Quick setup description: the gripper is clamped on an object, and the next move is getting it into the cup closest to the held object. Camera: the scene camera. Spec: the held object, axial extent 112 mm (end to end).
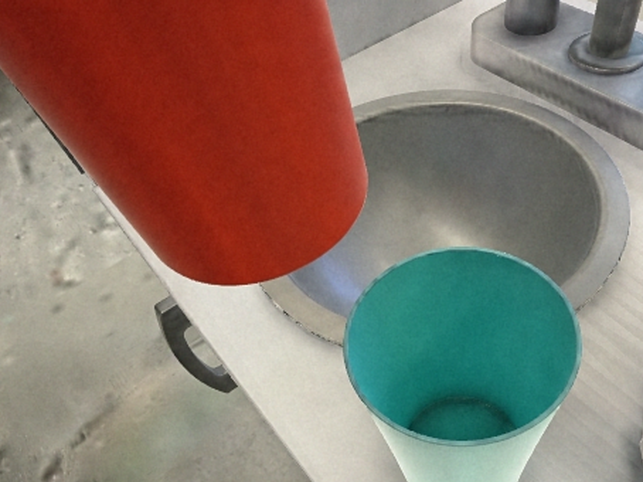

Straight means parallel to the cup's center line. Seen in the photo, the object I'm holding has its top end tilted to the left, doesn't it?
Yes
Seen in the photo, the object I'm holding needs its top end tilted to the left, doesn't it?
No
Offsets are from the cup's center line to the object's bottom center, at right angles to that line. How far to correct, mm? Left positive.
-29.2 mm
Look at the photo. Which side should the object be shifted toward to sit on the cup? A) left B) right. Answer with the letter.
B
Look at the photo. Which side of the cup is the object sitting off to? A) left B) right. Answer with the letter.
A
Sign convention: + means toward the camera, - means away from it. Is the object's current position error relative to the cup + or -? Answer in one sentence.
The error is -.
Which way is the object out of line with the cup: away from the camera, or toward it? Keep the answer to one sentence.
It is out of line away from the camera.
